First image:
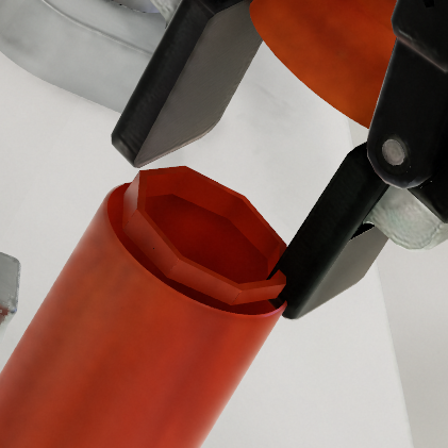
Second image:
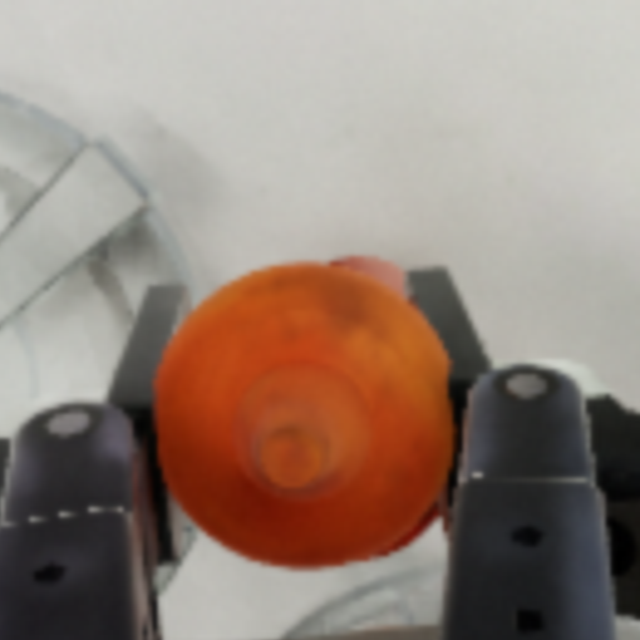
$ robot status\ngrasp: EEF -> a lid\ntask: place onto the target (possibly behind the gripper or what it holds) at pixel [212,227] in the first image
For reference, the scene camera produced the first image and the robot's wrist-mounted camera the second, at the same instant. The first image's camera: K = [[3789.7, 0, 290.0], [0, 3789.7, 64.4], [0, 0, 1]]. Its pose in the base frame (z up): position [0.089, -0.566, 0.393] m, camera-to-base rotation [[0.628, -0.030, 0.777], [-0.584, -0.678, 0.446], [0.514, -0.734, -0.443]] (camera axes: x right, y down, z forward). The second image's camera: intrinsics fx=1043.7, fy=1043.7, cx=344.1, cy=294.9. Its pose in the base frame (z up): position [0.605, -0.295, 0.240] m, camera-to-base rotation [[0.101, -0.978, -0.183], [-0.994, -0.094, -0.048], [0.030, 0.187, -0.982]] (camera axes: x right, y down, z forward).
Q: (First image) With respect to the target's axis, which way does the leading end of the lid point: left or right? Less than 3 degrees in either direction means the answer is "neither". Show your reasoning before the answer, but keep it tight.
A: Leading end at (334, 72)
10 mm back along its center line: (373, 26)
If it were straight, that would be at (367, 26)
The difference has a component of 4.8 px right
At about 6.23 px/mm, that's 4.8 / 6.23 = 0.8 mm
Its rear end leans asin(0.8 / 10) = 5° that way, so its leading end points left
=> left
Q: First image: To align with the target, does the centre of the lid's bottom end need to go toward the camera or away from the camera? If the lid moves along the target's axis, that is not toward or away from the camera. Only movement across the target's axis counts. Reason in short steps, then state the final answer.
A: The first image: leading end at (334, 72), target at (212, 227)
The second image: leading end at (305, 415), target at (344, 467)
Let g be the gap along the axis, d the offset away from the first image's camera, and s the offset to the right in the first image
s ≈ 1.7 mm
In the first image it looks 31.8 mm out along the axis: 0.87 g + 0.48 d = 31.8
In the second image it looks -6.3 mm out along the axis: 0.35 g - 0.89 d - 0.3 s = -6.3
Solving: g = 27.1 mm, d = 17.2 mm
=> toward
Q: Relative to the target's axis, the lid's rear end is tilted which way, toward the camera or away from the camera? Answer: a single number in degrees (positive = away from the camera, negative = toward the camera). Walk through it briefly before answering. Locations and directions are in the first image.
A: If it were straight, the lid would be seen about 64° from end-on
It's seen about 73° from end-on
Its rear end leans 73 - 64 = 9° away from the camera, so its leading end points toward the camera
=> 9
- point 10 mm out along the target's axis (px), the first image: (244, 182)
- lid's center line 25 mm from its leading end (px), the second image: (306, 451)
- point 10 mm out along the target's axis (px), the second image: (346, 493)
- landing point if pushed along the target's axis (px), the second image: (307, 357)
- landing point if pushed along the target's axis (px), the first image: (250, 192)
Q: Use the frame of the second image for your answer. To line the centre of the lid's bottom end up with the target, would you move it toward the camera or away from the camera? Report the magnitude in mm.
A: away, 16.5 mm
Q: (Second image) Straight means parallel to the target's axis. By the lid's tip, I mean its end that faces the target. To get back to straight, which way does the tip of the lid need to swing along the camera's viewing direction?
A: Toward the camera
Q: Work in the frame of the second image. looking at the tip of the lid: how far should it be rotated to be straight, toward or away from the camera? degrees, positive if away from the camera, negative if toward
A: -10°
